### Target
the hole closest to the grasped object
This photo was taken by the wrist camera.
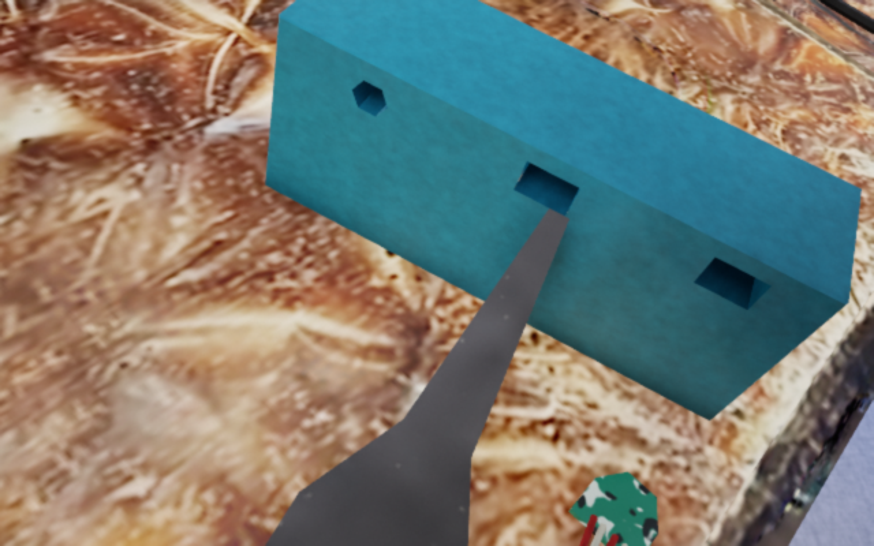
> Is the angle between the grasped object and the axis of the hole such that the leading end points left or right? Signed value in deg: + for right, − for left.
1

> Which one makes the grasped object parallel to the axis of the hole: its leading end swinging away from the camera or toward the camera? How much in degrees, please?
Away, 5 degrees

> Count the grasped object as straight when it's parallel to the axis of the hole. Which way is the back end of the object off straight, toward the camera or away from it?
Away from the camera, by 5°.

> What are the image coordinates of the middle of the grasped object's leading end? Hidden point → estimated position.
(554, 222)

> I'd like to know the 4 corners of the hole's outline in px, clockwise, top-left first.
(526, 161), (580, 188), (565, 216), (513, 189)

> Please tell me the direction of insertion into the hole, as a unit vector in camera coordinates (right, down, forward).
[0.42, -0.66, 0.62]

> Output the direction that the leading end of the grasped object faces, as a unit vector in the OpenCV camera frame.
[0.45, -0.71, 0.55]

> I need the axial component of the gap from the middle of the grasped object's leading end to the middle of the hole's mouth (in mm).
7.0 mm

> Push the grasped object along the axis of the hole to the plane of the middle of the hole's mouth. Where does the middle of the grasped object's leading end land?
(566, 198)

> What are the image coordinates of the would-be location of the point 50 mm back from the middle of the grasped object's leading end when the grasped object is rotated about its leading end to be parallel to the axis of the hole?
(439, 447)

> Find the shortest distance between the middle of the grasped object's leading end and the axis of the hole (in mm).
4.2 mm
